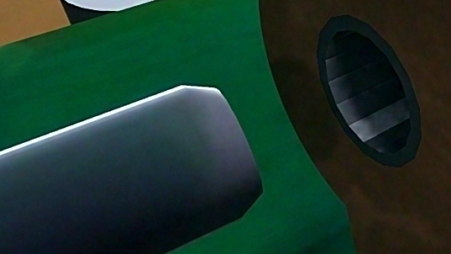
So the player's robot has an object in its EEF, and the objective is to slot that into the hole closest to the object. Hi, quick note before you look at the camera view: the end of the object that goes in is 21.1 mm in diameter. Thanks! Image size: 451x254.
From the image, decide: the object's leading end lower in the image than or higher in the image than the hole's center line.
higher

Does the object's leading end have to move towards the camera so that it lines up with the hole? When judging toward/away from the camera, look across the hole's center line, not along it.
yes

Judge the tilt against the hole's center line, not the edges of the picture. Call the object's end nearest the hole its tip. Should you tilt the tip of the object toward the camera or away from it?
away

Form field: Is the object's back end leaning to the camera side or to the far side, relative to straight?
The back end leans 11.4° to the far side.

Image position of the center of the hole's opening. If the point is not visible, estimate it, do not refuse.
(366, 93)

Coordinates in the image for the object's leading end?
(237, 142)

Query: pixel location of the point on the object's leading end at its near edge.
(246, 136)

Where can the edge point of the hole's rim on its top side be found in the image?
(336, 32)

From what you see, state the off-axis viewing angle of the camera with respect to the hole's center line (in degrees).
59.9°

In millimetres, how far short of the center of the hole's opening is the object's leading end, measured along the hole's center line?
21.6 mm

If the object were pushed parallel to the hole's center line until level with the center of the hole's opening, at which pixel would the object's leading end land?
(353, 88)

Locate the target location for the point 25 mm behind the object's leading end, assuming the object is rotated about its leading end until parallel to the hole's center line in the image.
(59, 225)

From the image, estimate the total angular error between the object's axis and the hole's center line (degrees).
11.7°
